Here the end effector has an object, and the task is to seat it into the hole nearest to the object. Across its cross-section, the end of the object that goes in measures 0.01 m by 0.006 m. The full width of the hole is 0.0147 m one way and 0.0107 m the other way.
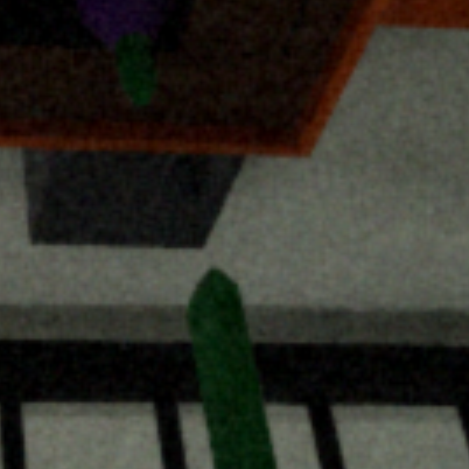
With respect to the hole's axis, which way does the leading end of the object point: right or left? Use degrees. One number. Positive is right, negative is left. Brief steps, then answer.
Leading end at [208, 276]
30 mm back along its center line: [234, 415]
If it were straight, that would be at [234, 421]
The difference has a component of 1.6 px right
At about 5.88 px/mm, that's 1.6 / 5.88 = 0.3 mm
Its rear end leans asin(0.3 / 30) = 1° that way, so its leading end points left
=> -1

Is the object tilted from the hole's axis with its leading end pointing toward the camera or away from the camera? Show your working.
If it were straight, the object would be seen about 58° from end-on
It's seen about 54° from end-on
Its rear end leans 58 - 54 = 4° toward the camera, so its leading end points away from the camera
=> Away

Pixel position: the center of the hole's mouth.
[193, 173]

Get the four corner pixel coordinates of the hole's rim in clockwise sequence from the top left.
[175, 149], [229, 151], [209, 196], [158, 194]

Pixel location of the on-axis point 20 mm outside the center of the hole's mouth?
[208, 257]

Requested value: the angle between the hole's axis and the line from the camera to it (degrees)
54 degrees

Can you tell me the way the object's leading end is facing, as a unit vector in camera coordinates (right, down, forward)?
[-0.02, -0.75, 0.66]

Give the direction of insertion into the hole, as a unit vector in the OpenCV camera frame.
[-0.03, -0.80, 0.60]

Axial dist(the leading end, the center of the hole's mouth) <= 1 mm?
No

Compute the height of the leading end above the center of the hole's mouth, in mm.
22.8 mm

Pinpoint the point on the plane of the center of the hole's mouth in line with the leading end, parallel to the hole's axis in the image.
[190, 179]
